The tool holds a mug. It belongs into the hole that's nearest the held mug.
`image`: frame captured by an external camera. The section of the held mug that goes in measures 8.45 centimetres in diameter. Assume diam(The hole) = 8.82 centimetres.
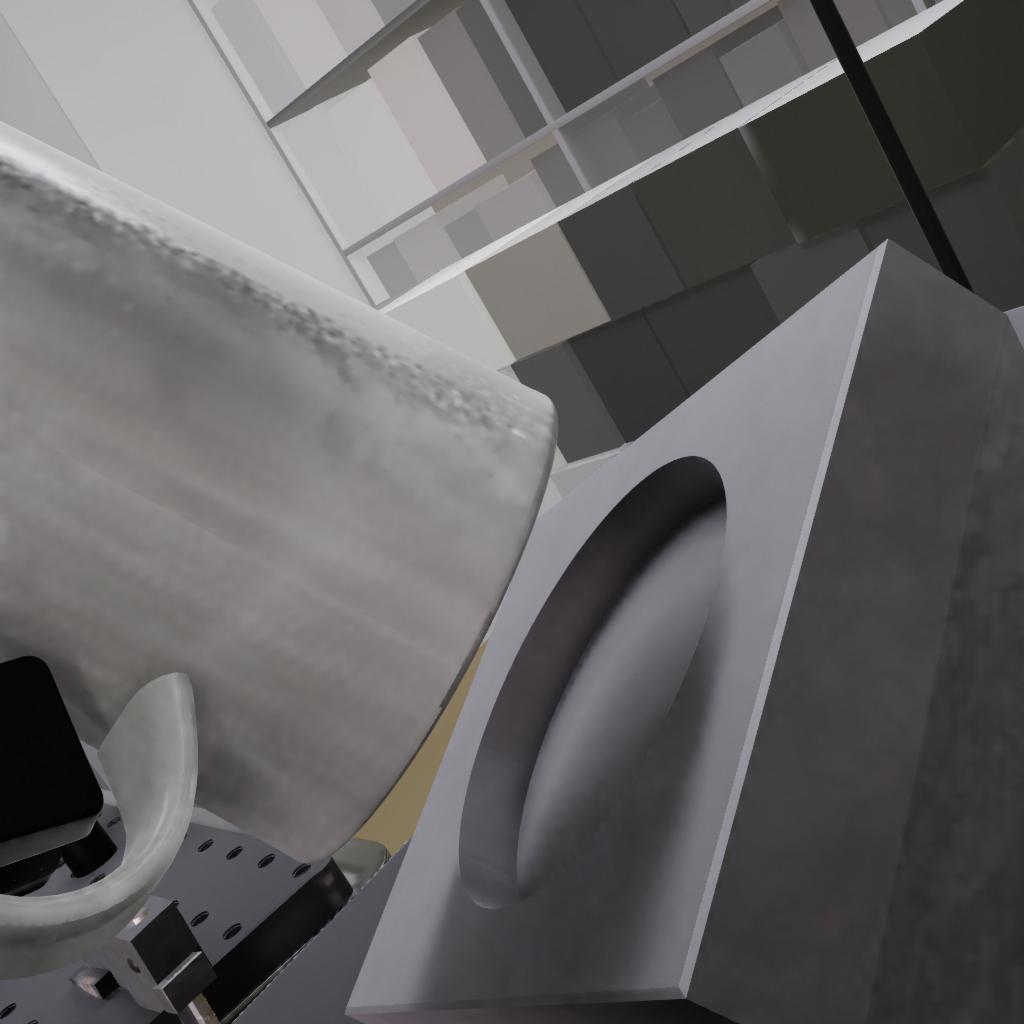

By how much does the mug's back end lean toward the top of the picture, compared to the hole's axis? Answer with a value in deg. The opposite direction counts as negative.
0.6
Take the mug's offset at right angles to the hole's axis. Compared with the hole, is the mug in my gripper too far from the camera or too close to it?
It's too close to the camera.
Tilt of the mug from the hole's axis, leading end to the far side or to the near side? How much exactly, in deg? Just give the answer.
near side, 0.4 deg
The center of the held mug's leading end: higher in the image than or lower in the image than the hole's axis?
lower
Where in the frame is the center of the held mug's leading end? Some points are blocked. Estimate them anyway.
[425, 624]
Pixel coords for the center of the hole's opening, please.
[582, 672]
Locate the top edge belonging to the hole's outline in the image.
[692, 455]
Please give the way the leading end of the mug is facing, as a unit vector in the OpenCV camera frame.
[0.85, 0.48, 0.21]
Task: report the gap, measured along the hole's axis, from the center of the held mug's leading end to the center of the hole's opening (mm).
32.1 mm
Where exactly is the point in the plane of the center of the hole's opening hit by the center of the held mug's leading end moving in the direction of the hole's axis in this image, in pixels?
[591, 709]
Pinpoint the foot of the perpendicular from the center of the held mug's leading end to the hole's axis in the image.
[426, 590]
